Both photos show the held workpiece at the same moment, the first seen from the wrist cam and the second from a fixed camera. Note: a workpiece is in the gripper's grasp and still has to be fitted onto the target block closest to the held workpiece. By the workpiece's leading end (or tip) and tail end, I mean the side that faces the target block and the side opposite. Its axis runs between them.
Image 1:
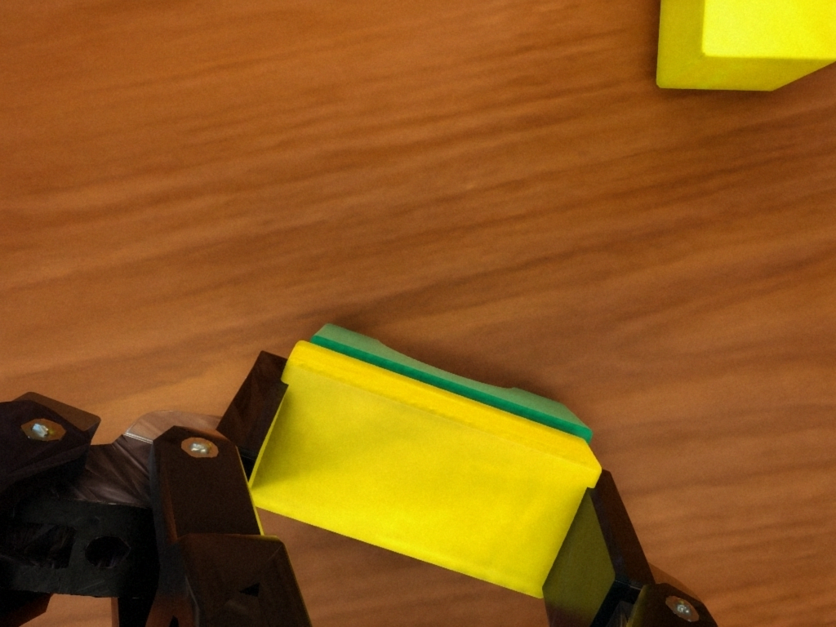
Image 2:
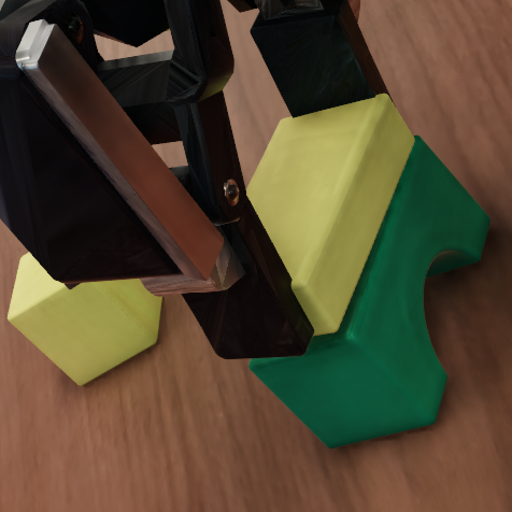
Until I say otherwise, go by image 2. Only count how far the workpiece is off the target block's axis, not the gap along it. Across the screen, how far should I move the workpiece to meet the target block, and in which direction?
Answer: 1 mm to the right
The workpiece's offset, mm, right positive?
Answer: -1 mm
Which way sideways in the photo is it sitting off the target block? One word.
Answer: left
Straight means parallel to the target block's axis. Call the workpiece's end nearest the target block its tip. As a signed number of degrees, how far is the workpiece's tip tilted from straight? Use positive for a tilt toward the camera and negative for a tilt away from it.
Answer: -3°
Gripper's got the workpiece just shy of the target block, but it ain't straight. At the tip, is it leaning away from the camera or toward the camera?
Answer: Away
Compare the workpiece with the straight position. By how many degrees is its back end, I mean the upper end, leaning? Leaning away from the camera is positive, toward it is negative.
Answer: -3°
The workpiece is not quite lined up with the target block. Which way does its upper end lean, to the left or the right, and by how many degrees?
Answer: To the right, 8°
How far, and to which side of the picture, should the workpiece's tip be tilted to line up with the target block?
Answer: 8° to the right
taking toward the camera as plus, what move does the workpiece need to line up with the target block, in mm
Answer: -2 mm
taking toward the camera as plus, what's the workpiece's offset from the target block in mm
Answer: +2 mm
